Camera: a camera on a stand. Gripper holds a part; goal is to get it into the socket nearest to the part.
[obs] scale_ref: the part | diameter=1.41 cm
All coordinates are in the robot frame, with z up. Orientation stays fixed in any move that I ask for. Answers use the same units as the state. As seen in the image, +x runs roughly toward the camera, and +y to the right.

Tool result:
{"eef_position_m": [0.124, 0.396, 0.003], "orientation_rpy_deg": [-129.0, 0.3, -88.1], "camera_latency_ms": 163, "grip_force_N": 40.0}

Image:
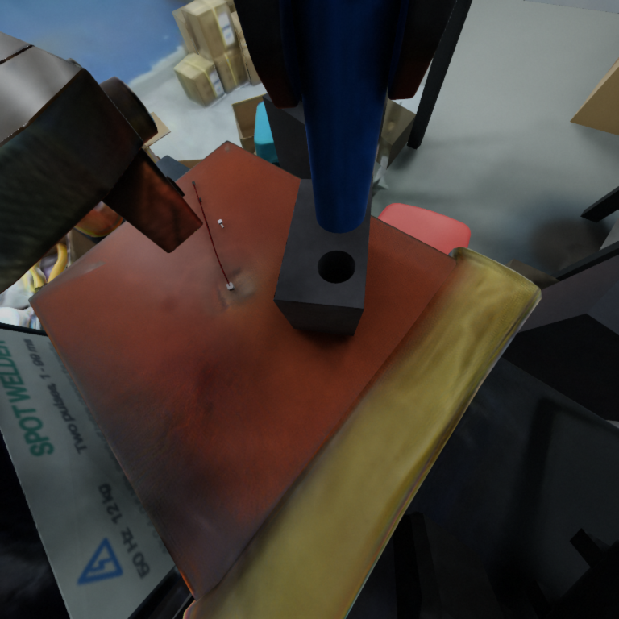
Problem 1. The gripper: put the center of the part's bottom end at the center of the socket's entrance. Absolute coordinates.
[0.127, 0.395, -0.020]
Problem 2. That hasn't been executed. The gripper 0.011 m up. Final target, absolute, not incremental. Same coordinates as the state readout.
[0.124, 0.396, 0.014]
